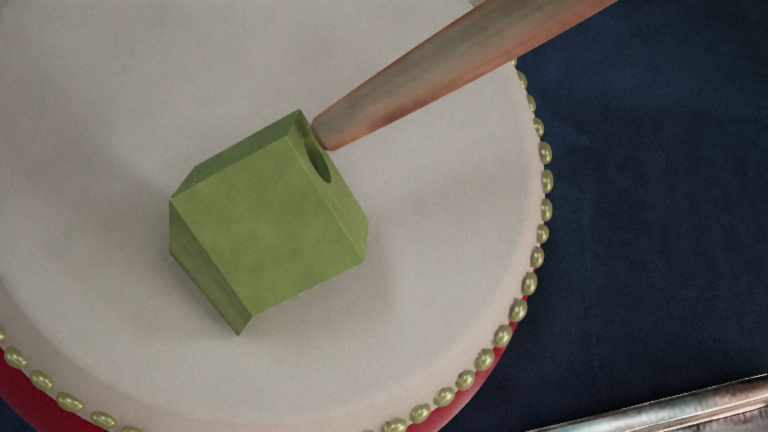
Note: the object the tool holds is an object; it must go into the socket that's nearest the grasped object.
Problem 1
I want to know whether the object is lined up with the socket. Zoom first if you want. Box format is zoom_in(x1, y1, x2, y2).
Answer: zoom_in(280, 30, 500, 250)
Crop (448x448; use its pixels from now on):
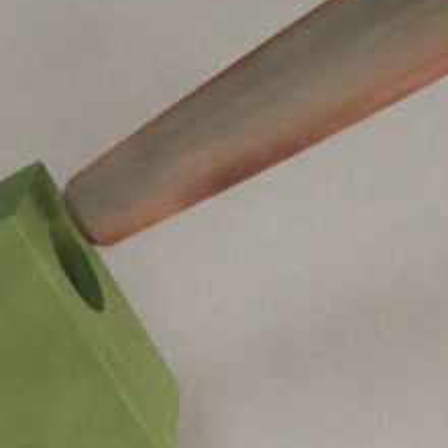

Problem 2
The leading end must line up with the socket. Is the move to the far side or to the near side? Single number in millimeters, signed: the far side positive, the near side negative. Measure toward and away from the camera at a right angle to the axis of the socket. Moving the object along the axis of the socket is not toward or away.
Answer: 0.9

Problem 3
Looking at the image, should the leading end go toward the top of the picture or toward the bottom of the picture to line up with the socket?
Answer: down

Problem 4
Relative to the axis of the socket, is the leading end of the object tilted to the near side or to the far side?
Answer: near side

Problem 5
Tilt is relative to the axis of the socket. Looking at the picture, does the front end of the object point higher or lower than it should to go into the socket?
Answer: lower
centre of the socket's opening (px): (76,265)
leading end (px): (78,219)
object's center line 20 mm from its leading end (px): (223,133)
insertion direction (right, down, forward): [-0.87, 0.44, 0.22]
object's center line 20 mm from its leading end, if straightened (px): (225,140)
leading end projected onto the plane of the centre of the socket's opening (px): (56,231)
